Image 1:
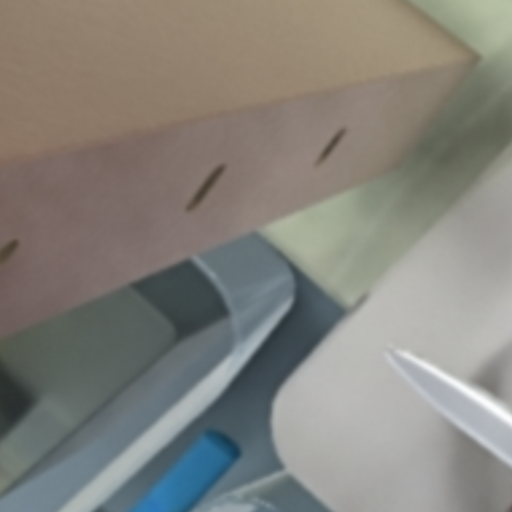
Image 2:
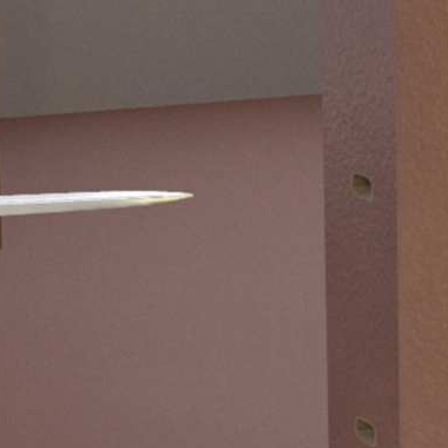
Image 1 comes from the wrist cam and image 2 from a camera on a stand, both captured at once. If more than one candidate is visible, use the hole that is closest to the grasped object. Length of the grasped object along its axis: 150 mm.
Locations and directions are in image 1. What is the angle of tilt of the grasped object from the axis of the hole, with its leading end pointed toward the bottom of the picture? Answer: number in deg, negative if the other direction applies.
0
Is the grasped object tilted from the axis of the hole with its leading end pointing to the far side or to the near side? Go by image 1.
Far side
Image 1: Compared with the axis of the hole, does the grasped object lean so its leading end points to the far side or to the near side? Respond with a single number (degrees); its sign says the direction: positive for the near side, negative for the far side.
-4
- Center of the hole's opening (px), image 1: (205, 188)
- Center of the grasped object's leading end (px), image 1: (386, 348)
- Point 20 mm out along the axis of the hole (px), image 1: (356, 296)
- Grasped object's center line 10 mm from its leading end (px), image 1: (459, 399)
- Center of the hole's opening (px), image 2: (362, 186)
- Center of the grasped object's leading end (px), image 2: (192, 195)
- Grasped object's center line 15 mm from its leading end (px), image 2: (98, 200)
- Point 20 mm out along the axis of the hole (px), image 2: (238, 201)
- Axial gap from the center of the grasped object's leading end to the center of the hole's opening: 26 mm
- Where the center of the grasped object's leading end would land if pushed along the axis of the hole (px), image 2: (354, 176)
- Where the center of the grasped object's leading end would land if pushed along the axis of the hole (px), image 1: (187, 207)
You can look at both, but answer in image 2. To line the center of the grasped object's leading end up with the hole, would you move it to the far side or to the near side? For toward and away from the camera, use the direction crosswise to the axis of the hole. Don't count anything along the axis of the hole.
Near side
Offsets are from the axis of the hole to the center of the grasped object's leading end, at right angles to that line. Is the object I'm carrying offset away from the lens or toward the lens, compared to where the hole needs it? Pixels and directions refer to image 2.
It's offset away from the lens.
